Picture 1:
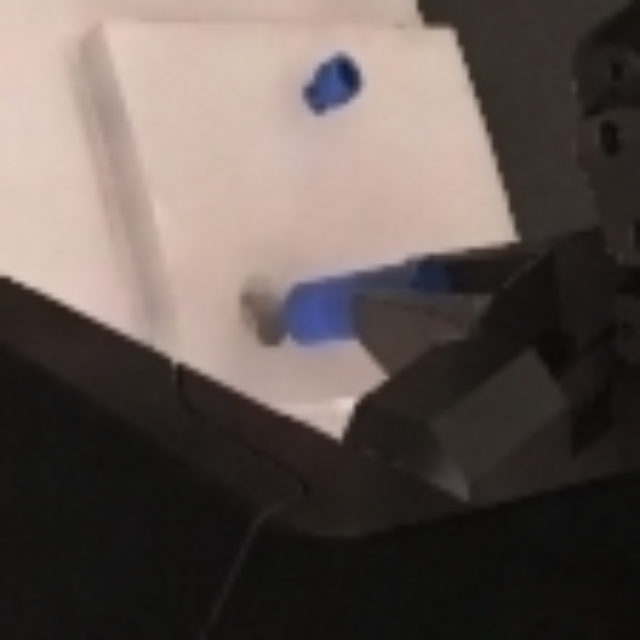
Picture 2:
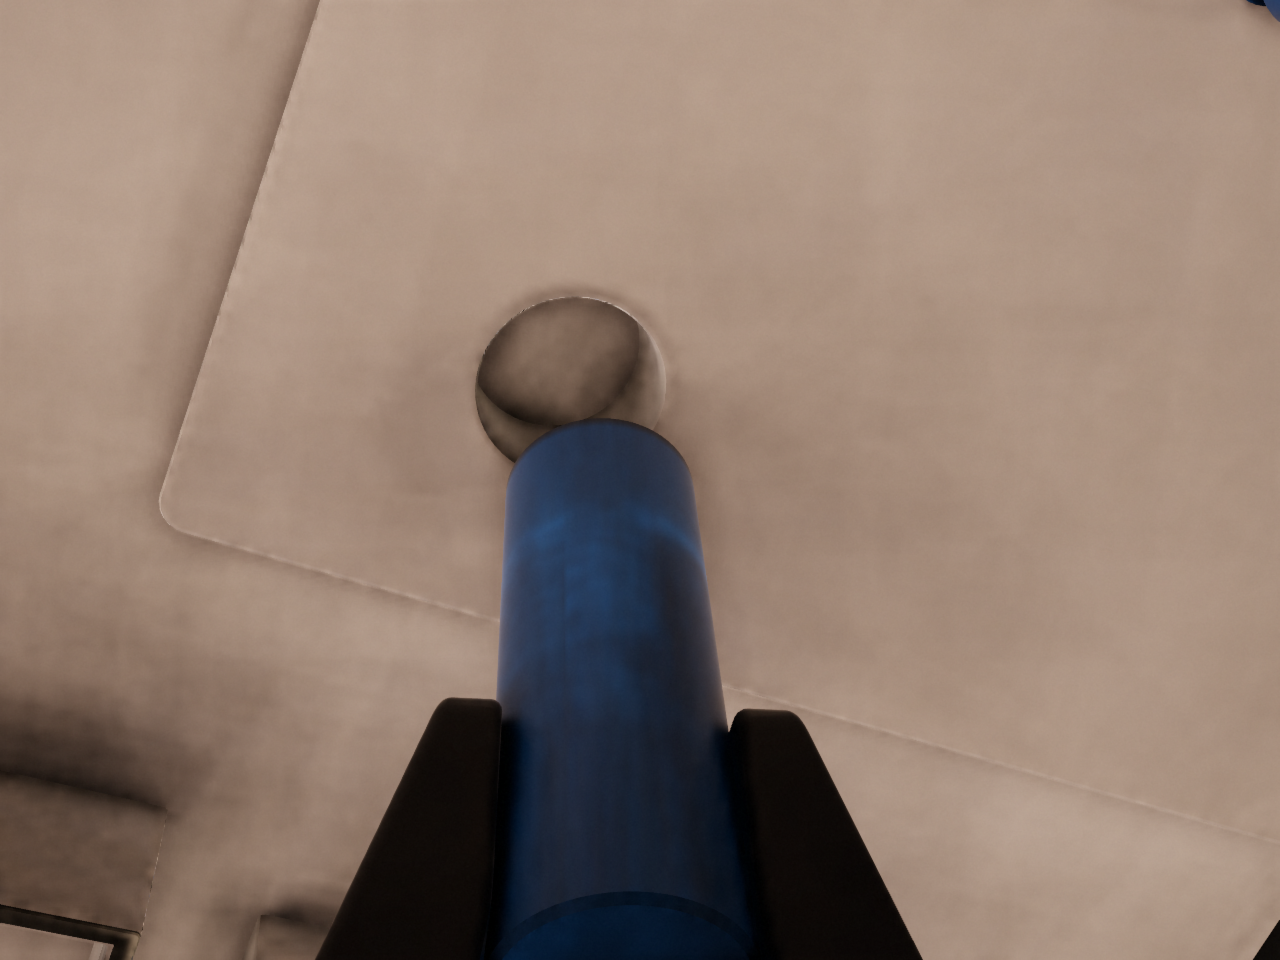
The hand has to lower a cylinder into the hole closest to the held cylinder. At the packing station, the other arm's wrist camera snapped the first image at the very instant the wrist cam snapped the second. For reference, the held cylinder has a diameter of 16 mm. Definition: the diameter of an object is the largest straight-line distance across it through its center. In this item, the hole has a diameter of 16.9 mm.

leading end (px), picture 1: (304, 314)
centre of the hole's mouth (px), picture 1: (265, 312)
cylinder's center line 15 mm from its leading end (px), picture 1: (341, 308)
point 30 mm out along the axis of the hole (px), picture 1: (337, 271)
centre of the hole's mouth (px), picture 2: (572, 390)
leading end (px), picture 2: (600, 494)
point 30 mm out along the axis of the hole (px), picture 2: (625, 530)
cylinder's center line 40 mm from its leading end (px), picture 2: (617, 866)
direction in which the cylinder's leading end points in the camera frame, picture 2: [-0.05, -0.57, 0.82]
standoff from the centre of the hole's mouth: 12 mm
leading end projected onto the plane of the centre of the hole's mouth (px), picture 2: (581, 444)
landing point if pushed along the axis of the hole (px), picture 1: (276, 329)

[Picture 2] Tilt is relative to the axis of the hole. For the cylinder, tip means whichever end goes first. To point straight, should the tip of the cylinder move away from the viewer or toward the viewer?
away

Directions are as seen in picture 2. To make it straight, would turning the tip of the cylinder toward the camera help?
No

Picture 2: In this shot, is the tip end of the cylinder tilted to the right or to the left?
It's tilted to the right.

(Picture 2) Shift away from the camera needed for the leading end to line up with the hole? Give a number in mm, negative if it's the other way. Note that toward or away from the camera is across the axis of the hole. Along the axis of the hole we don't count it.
-5

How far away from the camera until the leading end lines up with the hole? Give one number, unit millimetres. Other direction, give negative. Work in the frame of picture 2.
-5

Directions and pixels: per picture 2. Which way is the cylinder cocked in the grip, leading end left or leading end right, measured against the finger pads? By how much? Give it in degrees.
0°

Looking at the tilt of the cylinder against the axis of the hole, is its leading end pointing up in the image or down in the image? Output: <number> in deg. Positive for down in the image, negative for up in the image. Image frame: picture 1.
-12

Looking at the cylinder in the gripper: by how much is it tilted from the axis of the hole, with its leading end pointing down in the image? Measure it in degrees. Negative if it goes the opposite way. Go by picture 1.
-12

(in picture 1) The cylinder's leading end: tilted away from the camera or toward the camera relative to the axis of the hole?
away

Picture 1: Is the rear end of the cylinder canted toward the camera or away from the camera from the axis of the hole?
toward
